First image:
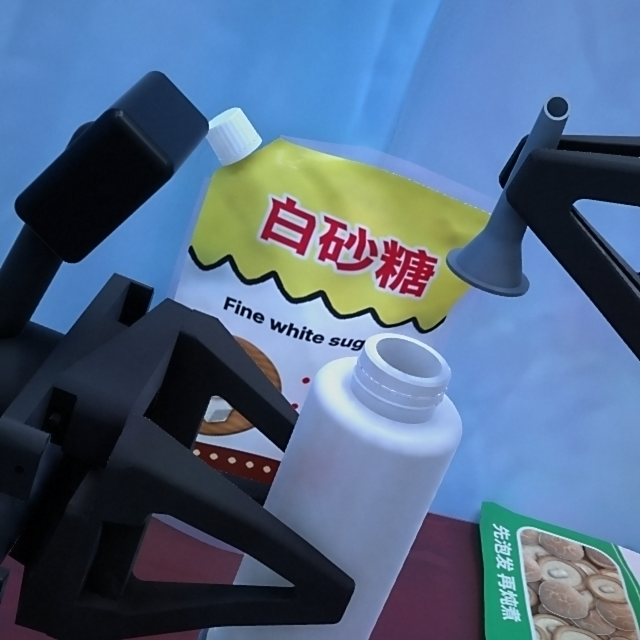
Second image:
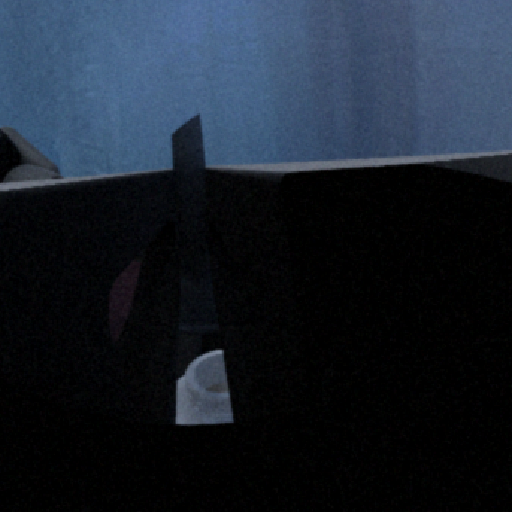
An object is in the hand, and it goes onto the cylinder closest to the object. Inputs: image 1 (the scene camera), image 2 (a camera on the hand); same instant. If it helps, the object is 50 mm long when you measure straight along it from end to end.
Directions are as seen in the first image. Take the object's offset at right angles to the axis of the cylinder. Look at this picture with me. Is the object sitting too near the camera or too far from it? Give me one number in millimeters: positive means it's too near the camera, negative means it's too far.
+1.5 mm

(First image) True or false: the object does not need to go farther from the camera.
False

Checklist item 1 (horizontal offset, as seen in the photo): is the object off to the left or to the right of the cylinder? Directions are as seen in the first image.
Right
